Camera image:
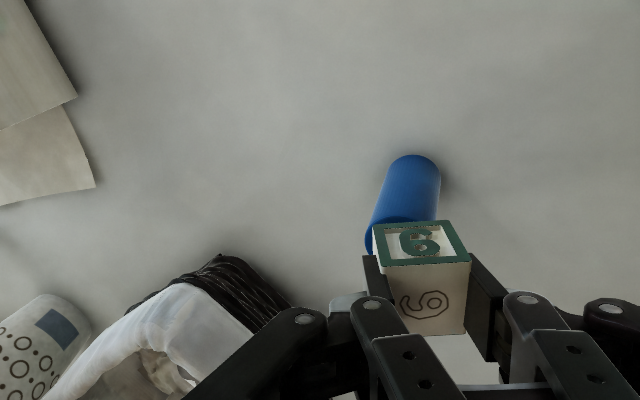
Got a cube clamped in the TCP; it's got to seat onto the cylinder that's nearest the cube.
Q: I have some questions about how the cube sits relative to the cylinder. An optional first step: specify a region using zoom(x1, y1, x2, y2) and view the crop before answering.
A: zoom(360, 180, 520, 340)
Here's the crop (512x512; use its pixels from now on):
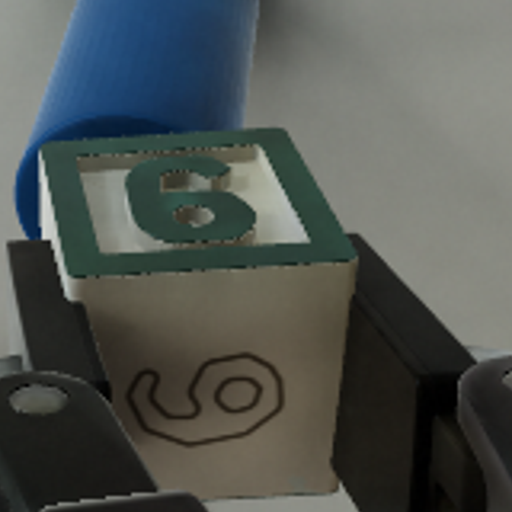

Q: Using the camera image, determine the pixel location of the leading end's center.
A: [158, 241]

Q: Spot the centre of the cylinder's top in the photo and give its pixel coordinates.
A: [119, 209]

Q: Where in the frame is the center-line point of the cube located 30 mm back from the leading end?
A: [210, 390]

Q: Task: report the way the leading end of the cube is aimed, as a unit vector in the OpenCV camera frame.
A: [0.00, -0.41, 0.91]

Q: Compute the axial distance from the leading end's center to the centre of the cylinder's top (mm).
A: 8 mm

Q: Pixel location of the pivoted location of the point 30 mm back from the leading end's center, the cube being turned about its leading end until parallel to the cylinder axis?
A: [127, 411]

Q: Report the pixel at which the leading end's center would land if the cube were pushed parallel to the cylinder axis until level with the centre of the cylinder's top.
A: [165, 205]

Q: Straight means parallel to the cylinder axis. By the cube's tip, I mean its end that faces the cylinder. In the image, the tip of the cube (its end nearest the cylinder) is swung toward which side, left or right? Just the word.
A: left

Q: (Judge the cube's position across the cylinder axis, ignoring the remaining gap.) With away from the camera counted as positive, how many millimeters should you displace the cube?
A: 2 mm

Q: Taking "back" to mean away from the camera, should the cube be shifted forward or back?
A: back

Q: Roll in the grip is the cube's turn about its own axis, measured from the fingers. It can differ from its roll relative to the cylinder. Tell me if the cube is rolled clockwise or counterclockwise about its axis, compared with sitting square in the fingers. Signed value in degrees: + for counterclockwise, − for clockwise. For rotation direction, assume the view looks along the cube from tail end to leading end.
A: 2

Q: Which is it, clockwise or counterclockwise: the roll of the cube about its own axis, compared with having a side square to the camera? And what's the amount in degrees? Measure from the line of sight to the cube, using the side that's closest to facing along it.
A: clockwise, 17 deg

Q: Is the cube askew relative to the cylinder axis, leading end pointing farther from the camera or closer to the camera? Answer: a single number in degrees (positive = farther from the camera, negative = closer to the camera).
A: 9

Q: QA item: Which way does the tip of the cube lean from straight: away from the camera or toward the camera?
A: The tip leans 9° away from the camera.

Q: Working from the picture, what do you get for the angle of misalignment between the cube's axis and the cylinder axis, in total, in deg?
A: 18 deg
